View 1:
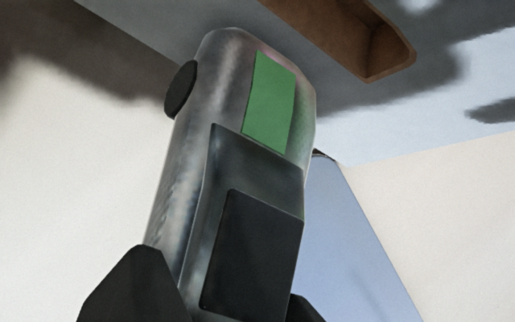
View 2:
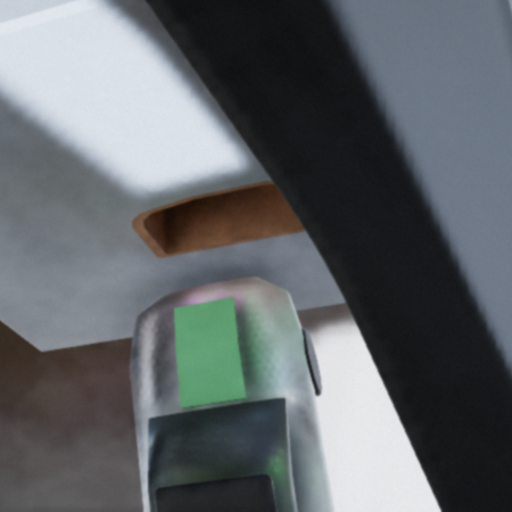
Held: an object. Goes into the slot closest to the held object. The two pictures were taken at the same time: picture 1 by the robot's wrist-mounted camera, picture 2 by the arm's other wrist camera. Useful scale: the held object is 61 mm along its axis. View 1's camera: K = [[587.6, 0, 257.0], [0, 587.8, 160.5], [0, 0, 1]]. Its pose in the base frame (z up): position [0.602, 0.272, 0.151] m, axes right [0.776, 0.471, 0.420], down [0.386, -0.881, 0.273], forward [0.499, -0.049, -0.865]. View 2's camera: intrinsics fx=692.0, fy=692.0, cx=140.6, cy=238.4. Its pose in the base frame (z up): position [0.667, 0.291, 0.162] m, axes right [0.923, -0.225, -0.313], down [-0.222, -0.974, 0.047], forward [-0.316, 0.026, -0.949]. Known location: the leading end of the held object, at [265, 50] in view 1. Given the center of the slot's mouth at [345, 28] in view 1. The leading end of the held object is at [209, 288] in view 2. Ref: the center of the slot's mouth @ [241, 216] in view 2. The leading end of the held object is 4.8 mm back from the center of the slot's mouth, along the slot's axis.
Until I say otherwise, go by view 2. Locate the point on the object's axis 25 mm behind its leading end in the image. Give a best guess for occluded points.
[234, 470]
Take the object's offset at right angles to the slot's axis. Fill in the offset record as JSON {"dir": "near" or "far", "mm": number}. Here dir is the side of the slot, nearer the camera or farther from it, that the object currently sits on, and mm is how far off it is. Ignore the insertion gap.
{"dir": "far", "mm": 11}
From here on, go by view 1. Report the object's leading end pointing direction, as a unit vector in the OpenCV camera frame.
[0.22, -0.92, 0.33]
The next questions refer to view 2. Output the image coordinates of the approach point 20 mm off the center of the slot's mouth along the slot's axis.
[260, 360]
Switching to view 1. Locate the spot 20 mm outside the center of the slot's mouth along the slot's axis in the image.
[326, 140]
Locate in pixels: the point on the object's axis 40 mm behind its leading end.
[203, 298]
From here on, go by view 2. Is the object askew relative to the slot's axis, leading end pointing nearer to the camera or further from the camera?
Nearer
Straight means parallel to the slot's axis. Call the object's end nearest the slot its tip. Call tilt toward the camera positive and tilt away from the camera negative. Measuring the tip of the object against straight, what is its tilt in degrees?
+3°
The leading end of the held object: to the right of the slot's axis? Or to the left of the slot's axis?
Left
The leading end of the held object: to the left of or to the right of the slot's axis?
Left
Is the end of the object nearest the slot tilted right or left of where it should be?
left
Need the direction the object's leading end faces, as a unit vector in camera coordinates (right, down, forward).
[-0.08, -0.89, 0.45]
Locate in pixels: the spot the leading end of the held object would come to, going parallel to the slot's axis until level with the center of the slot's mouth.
[207, 259]
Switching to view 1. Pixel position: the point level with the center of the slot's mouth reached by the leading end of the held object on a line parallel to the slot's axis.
[270, 27]
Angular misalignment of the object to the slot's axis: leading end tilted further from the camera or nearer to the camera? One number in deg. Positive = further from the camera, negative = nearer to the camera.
-4
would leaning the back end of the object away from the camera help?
no
